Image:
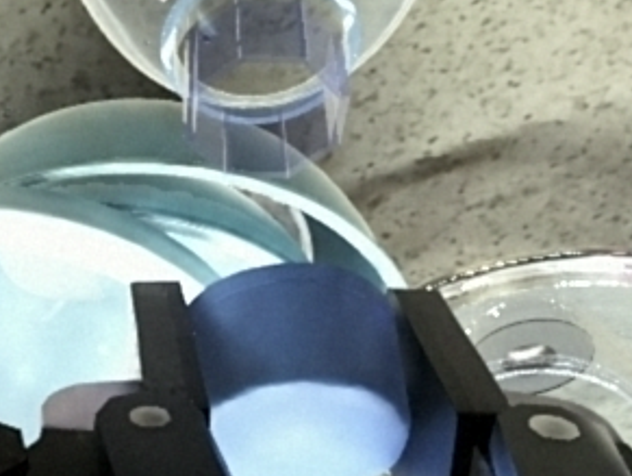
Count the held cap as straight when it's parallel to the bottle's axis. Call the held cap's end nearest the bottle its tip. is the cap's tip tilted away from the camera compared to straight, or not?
no

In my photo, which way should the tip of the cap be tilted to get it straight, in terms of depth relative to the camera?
Away from the camera

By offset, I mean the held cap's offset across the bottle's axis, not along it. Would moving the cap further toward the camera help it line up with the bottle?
Yes

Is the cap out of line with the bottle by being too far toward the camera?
No
